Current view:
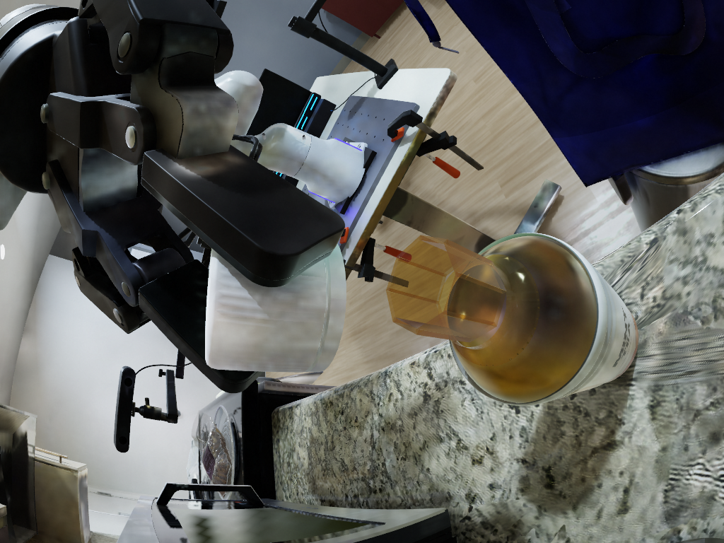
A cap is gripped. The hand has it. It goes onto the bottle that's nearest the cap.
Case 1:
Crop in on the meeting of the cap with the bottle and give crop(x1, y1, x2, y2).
crop(120, 80, 540, 500)
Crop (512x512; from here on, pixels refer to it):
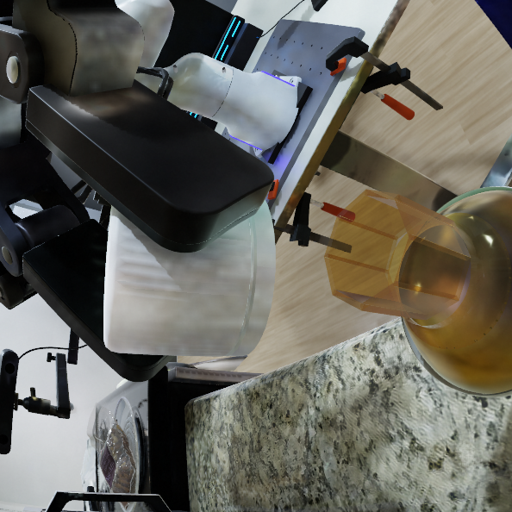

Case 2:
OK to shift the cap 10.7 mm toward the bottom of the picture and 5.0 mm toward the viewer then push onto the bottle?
Not yet. That move goes the wrong way. Tilt the cap's back end 9° toward the top of the picture and 5° toward the viewer, pivoting on its leading end. Shift the cap 10.7 mm toward the top of the picture and 5.0 mm toward the viewer. Then push it straight on.

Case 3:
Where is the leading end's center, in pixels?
(240, 271)

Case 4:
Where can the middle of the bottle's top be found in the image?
(364, 247)

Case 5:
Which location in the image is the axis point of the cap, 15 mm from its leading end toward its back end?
(161, 266)

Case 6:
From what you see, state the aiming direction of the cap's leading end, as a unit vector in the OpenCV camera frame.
[0.88, 0.10, 0.46]

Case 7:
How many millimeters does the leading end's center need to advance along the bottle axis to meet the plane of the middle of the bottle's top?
24.2 mm

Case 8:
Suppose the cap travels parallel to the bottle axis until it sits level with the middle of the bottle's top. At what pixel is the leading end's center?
(337, 291)

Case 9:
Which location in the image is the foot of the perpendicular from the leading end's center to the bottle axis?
(267, 217)
